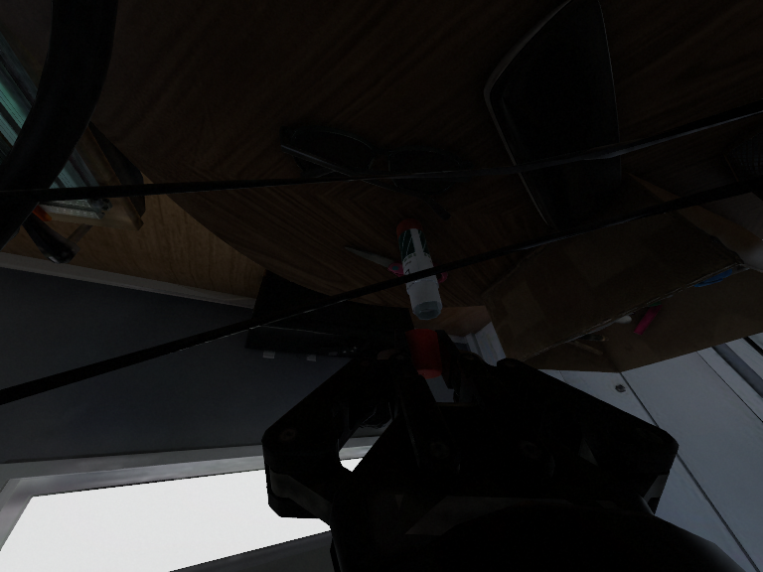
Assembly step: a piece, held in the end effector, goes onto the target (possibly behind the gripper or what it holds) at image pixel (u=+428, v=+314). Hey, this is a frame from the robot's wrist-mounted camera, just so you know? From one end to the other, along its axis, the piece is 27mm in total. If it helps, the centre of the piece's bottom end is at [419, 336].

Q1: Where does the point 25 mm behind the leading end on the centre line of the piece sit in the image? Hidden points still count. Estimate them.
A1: [423, 372]

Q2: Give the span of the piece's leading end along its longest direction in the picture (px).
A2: 37 px

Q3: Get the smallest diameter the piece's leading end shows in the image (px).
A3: 15 px

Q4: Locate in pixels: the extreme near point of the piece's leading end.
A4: [417, 328]

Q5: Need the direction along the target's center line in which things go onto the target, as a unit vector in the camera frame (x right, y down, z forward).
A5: [-0.08, -0.80, 0.60]

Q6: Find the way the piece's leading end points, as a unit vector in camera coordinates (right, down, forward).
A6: [0.00, -0.81, 0.59]

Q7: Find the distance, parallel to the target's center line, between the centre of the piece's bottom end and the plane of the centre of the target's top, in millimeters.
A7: 18 mm

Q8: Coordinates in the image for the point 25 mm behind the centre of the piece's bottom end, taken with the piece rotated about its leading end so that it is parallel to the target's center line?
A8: [425, 372]

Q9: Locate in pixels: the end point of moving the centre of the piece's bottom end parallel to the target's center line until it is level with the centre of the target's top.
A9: [415, 314]

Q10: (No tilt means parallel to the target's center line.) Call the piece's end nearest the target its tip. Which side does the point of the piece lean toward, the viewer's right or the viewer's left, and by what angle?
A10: The viewer's right, 4°

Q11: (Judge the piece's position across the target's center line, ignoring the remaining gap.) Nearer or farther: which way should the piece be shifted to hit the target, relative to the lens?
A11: Farther

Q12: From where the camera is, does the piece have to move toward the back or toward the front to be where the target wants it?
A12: back
